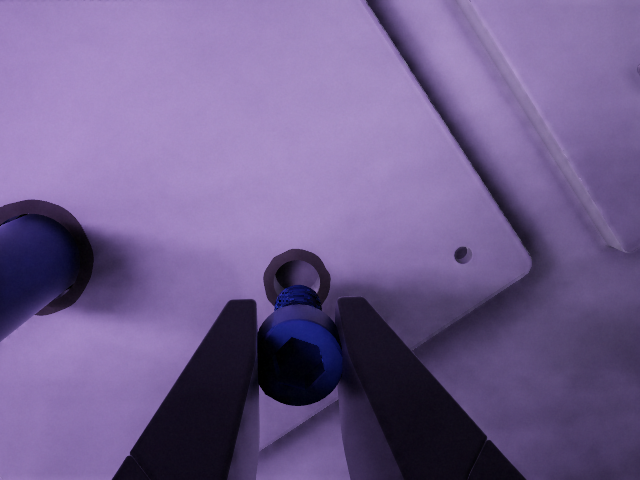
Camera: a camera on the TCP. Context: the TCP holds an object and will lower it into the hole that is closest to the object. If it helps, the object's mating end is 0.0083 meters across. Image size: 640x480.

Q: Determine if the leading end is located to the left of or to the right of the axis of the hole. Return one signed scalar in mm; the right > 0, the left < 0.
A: 0
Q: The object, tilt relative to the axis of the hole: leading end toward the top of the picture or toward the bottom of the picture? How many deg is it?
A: 1° down
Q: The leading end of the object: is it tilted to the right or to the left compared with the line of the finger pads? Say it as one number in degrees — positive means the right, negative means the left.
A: +3
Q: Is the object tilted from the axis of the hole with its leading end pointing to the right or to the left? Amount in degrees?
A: 0°
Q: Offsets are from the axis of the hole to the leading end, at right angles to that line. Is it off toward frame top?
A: No
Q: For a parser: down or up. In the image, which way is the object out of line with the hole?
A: down
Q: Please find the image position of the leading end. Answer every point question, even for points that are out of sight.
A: (298, 306)
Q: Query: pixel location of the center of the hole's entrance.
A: (296, 282)
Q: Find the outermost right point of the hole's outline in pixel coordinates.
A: (320, 282)
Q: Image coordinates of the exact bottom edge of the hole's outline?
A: (297, 305)
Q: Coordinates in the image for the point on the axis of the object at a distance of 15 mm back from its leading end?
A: (298, 331)
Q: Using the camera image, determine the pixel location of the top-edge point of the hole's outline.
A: (296, 259)
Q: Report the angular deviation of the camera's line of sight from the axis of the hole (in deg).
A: 14
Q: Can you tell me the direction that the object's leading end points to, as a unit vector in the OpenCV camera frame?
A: [-0.03, -0.17, 0.98]
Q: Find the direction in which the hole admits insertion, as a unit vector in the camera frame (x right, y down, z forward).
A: [-0.03, -0.18, 0.98]
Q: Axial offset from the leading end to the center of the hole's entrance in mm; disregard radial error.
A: Unclear when looking along the axis: probably 2 to 17 mm. A look from the side would help.
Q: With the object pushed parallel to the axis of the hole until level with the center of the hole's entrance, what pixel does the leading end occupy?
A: (297, 291)
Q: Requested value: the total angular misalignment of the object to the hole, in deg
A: 1
